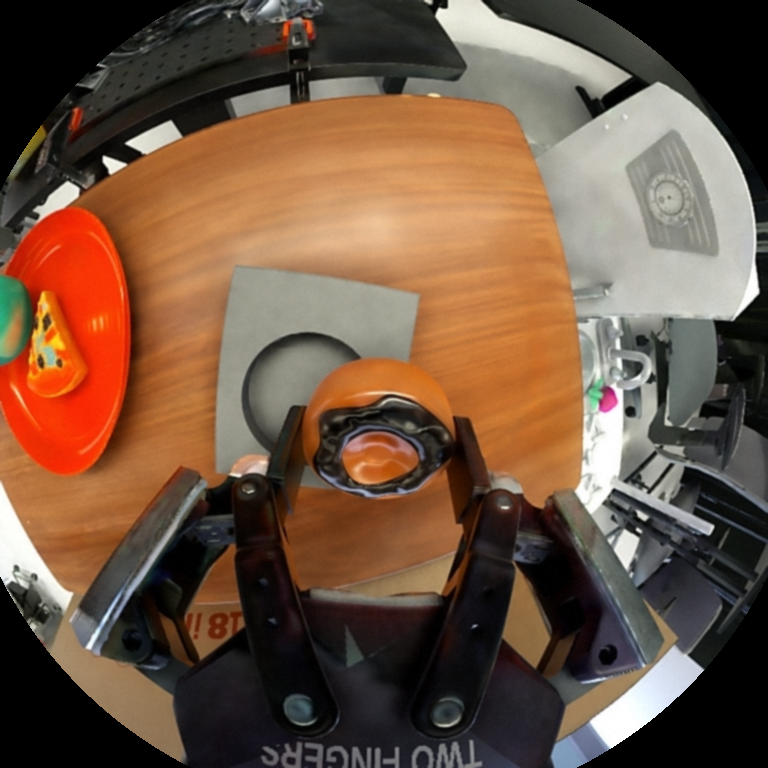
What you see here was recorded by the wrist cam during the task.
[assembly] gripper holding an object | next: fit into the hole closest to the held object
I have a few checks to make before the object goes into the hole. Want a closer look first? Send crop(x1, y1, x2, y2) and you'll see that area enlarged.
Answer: crop(200, 240, 570, 610)
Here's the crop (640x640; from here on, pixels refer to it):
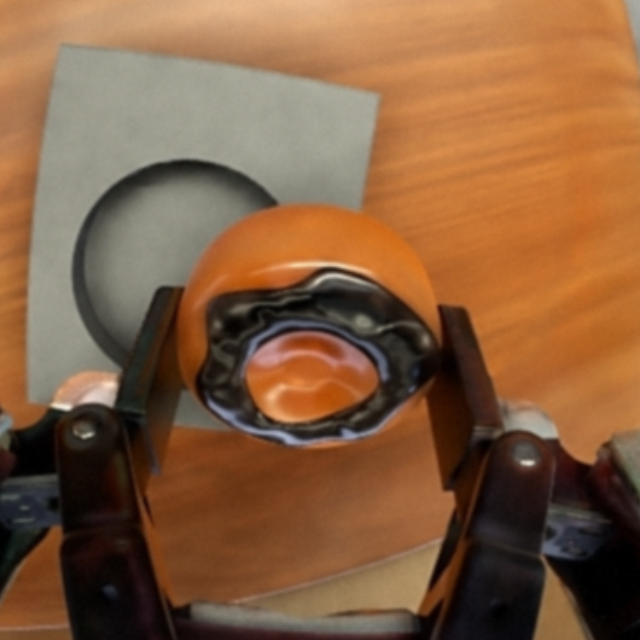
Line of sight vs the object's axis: 38 deg
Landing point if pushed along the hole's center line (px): (299, 290)
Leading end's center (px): (309, 305)
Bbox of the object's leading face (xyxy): [194, 200, 425, 385]
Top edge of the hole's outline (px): (183, 158)

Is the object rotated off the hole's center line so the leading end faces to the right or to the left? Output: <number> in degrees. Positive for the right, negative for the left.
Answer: +11

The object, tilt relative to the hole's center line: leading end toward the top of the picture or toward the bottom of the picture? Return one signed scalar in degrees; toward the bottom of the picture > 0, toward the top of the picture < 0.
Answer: -22
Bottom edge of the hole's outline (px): (194, 390)
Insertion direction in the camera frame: [-0.19, -0.16, 0.97]
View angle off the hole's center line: 13 deg
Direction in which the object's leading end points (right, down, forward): [0.01, -0.53, 0.85]
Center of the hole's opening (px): (187, 280)
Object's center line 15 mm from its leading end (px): (308, 346)

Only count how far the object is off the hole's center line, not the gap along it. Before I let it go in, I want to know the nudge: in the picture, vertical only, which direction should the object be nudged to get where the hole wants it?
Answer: Up

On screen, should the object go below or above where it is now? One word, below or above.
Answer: above

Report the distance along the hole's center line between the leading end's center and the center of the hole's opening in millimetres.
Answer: Hard to tell from nearly end-on: probably 13 to 28 mm. A side view would help.
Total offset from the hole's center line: 31 mm
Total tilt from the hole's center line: 25 deg
